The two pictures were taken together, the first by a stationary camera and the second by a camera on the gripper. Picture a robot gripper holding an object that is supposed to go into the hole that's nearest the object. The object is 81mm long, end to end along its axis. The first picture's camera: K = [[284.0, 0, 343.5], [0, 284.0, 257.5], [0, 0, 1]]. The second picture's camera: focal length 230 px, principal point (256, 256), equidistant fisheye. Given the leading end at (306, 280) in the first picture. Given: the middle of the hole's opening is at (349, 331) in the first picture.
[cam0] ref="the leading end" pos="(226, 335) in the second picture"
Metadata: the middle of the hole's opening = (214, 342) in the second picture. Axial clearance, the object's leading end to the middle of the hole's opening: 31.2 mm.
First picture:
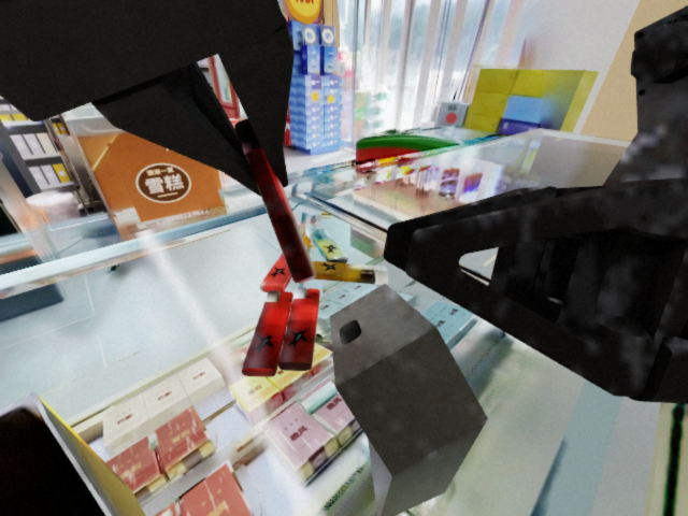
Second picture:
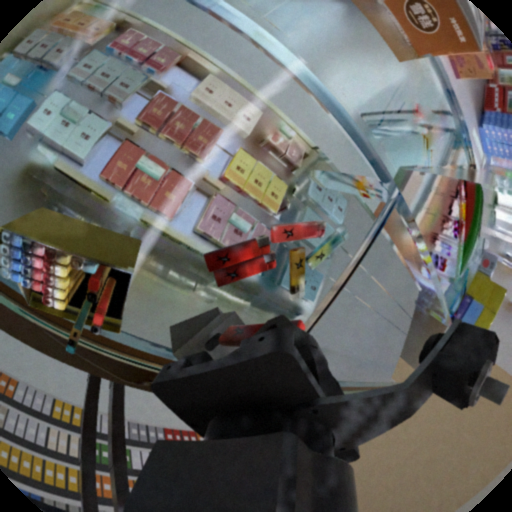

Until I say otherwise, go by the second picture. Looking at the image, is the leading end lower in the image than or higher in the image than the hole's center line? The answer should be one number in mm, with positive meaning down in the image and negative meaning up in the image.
-7
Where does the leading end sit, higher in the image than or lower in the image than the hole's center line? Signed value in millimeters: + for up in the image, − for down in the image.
7
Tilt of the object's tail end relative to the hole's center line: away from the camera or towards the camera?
away
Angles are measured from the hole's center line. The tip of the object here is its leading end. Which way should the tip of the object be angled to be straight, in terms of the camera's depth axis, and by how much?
Away from the camera, 15°
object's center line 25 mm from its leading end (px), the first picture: (288, 233)
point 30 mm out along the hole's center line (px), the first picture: (317, 278)
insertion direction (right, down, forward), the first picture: [0.50, 0.85, 0.12]
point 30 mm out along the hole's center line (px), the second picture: (225, 343)
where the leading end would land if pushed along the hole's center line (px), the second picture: (214, 335)
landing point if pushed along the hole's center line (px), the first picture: (339, 333)
